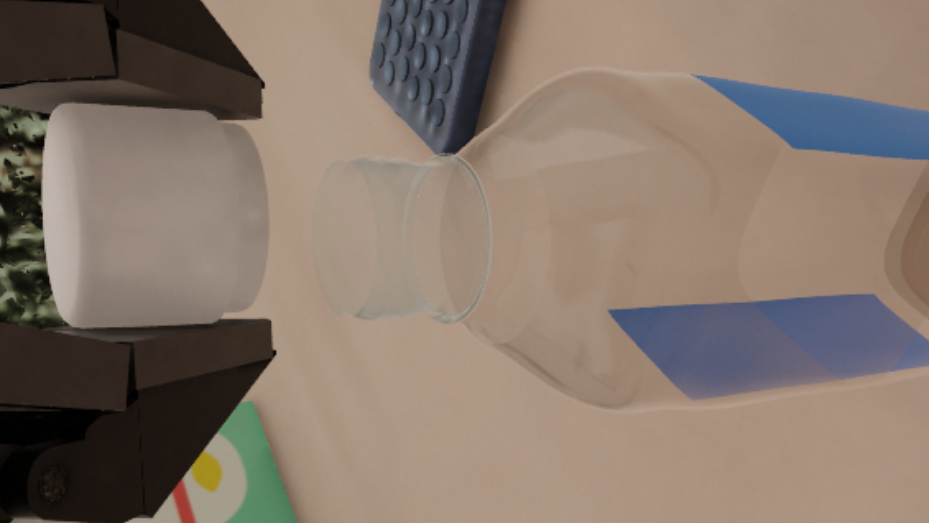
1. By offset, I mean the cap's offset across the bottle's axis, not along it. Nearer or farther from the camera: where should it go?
nearer
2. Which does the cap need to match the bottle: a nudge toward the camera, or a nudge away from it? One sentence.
It needs a nudge toward the camera.
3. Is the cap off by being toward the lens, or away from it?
Away from the lens, 6.7 mm.
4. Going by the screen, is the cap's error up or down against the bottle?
The error is up on the screen.
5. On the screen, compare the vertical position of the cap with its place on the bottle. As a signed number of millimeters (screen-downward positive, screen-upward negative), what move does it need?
+3.2 mm
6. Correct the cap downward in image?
Yes
